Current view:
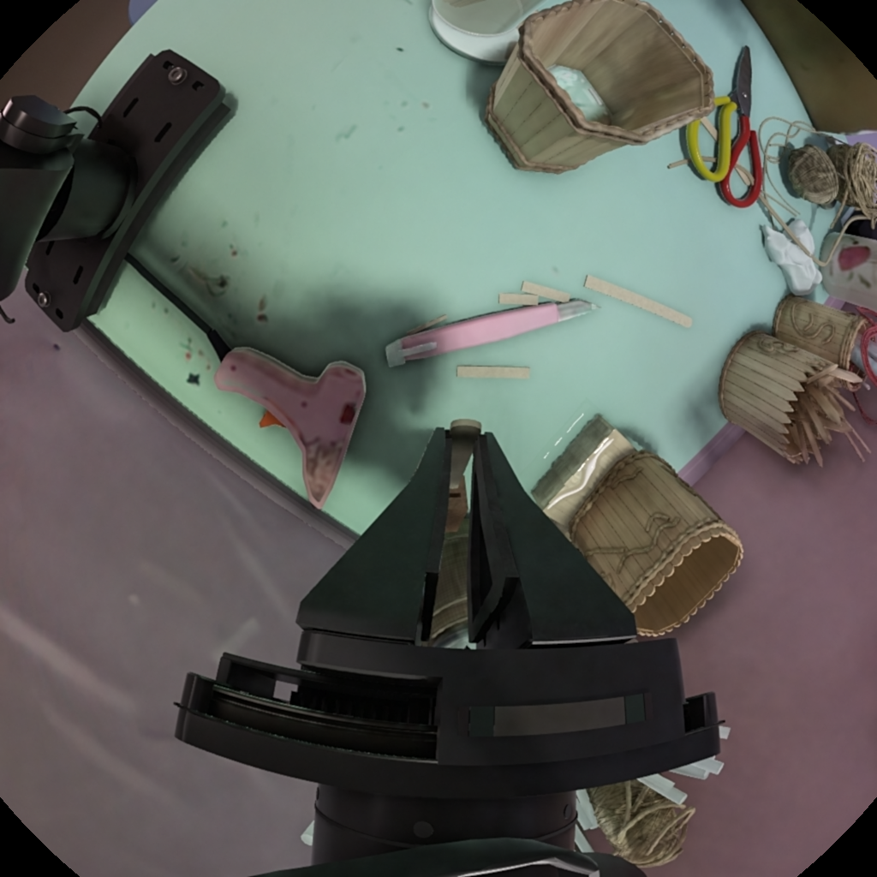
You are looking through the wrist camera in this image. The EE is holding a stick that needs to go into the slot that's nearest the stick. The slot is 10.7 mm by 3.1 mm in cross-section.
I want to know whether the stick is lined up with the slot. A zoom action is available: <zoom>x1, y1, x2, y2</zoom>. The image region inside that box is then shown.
<zoom>380, 430, 480, 530</zoom>
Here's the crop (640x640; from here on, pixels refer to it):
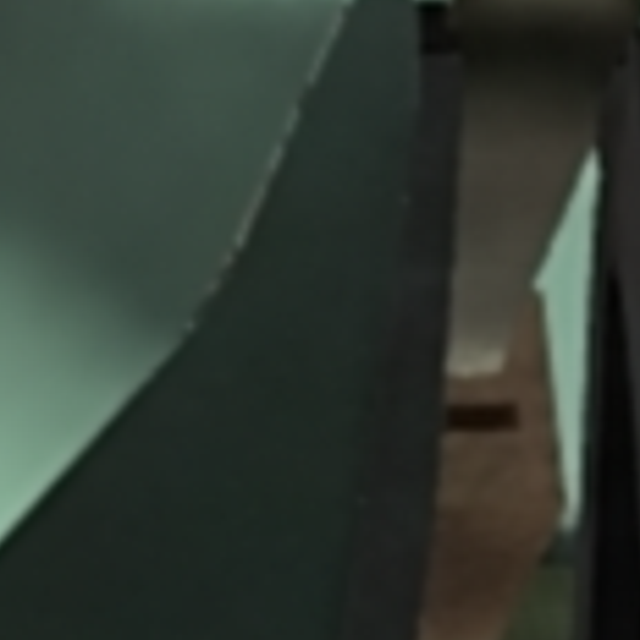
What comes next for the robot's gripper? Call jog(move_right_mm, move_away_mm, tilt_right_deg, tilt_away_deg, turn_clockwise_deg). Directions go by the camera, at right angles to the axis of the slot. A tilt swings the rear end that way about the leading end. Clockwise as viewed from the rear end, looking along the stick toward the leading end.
jog(3.7, 5.8, 0, 15, -7)
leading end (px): (443, 363)
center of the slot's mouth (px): (466, 417)
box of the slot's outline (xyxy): [410, 401, 521, 433]
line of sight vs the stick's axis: 10°
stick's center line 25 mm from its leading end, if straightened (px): (485, 236)
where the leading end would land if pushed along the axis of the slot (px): (411, 455)
